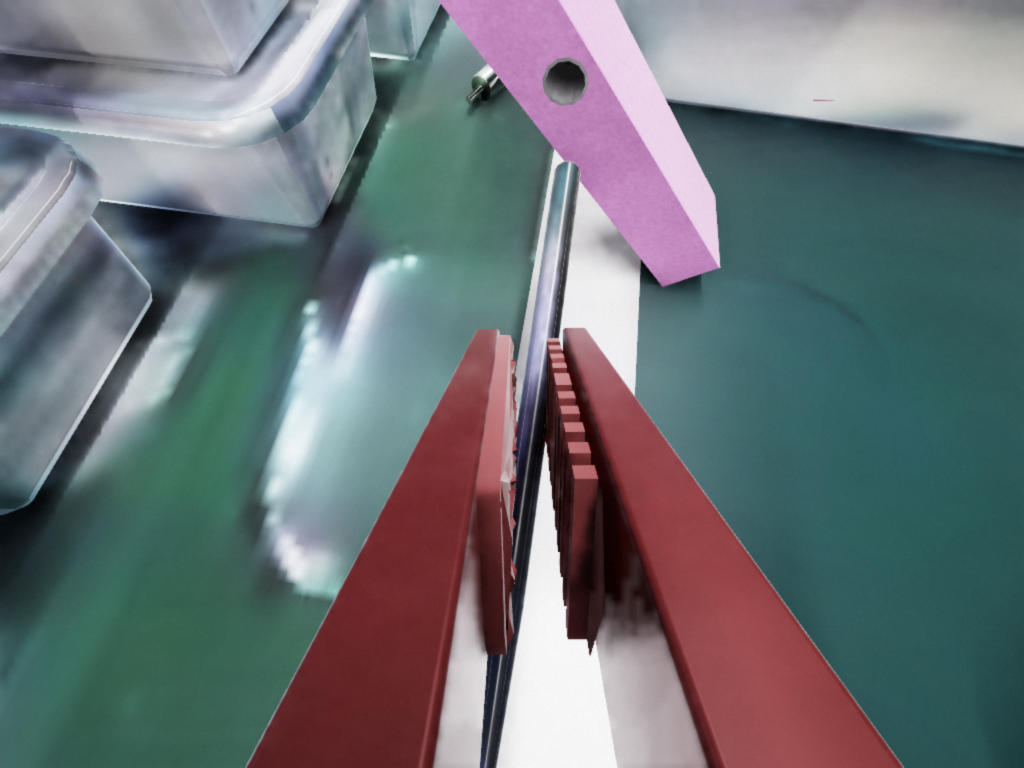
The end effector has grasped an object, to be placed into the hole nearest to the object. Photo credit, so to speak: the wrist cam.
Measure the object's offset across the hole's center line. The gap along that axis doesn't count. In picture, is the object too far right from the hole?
Yes
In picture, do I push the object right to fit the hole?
No
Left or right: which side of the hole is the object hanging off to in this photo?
right
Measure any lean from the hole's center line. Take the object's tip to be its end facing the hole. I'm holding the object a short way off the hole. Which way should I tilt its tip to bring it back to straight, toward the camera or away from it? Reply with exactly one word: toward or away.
away
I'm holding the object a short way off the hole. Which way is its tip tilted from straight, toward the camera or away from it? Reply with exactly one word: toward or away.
toward
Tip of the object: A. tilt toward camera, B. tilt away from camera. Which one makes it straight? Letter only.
B
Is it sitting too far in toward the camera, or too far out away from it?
Too far out away from it
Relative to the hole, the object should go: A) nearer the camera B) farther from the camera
A
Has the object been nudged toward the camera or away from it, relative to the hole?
Away from it
